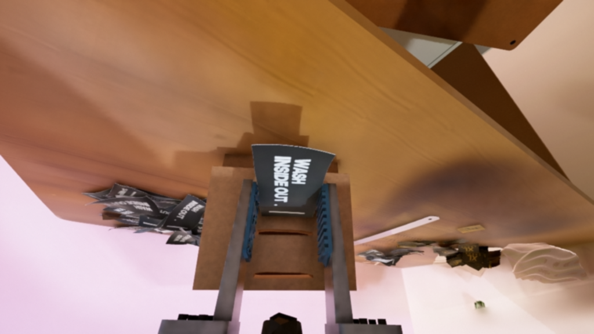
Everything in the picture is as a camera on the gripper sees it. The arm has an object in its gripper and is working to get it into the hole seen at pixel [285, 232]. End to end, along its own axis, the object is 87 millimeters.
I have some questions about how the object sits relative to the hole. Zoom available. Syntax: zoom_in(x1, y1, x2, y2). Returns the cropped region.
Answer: zoom_in(200, 100, 340, 240)
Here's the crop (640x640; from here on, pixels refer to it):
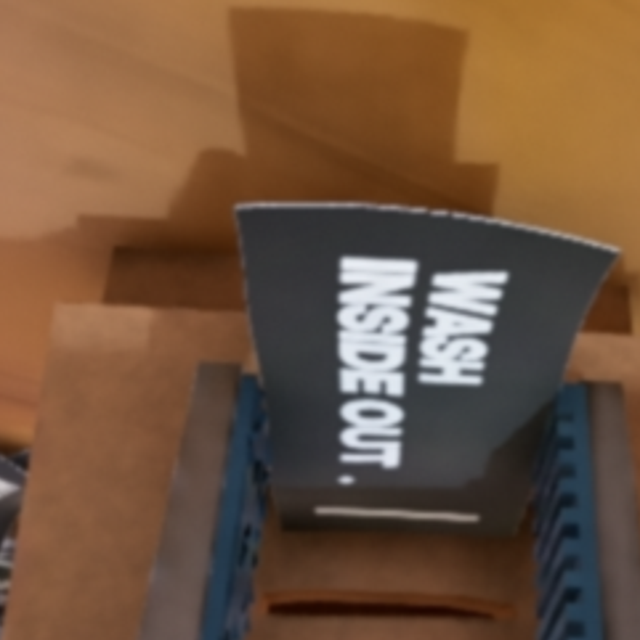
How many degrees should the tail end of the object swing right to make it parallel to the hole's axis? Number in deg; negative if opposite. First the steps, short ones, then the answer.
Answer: Leading end at (398, 533)
50 mm back along its center line: (410, 392)
If it were straight, that would be at (427, 479)
The difference has a component of 16.0 px left
At about 7.7 px/mm, that's 16.0 / 7.7 = 2.1 mm
Its tail end leans asin(2.1 / 50) = 2° that way, so its leading end points right
Answer: 2
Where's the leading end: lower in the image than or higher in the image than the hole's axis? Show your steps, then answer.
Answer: Leading end at (398, 533), hole at (390, 603)
Gap along the axis ≈ 1.9 mm
Pushed straight in, it lands at (397, 534)
Its miss has a component of 68.8 px toward the top of the picture
Scale that way ≈ 5.95 px/mm
Offset = 68.8 / 5.95 = 11.6 mm
Answer: higher
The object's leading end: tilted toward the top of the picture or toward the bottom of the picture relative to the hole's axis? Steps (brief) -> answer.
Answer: Leading end at (398, 533)
50 mm back along its center line: (410, 392)
If it were straight, that would be at (427, 479)
The difference has a component of 89.0 px toward the top of the picture
At about 7.55 px/mm, that's 89.0 / 7.55 = 11.8 mm
Its tail end leans asin(11.8 / 50) = 14° that way, so its leading end points toward the bottom of the picture
Answer: down
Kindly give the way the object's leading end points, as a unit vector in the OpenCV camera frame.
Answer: [-0.07, 0.56, 0.83]
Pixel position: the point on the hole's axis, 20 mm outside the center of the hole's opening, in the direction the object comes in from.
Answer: (399, 593)
